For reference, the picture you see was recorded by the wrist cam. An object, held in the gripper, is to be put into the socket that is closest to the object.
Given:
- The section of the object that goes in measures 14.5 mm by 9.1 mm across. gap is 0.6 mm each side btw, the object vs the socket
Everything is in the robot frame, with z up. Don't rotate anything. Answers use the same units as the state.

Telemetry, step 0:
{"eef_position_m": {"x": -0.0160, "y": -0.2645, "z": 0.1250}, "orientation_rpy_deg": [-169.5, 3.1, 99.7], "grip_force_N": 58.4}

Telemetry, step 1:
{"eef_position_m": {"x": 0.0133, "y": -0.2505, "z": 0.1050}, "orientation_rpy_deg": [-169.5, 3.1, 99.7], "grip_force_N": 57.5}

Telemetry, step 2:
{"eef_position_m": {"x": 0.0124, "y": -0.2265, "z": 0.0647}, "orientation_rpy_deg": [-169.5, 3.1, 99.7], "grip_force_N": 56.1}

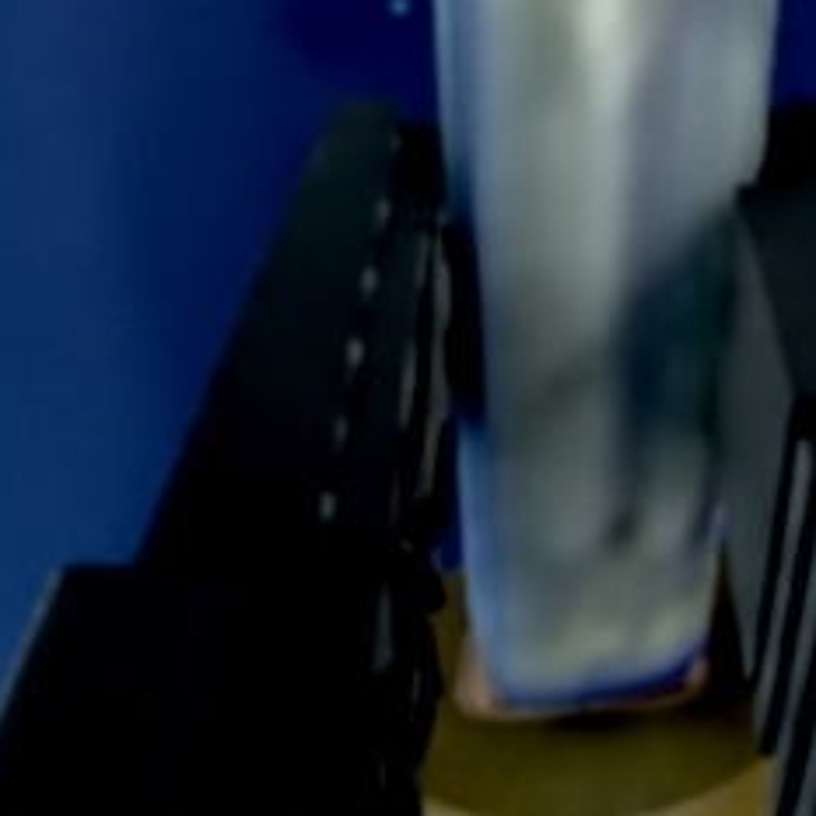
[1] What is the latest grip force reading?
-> 56.1 N

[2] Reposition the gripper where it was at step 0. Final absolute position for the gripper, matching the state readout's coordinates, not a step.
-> {"x": -0.0160, "y": -0.2645, "z": 0.1250}
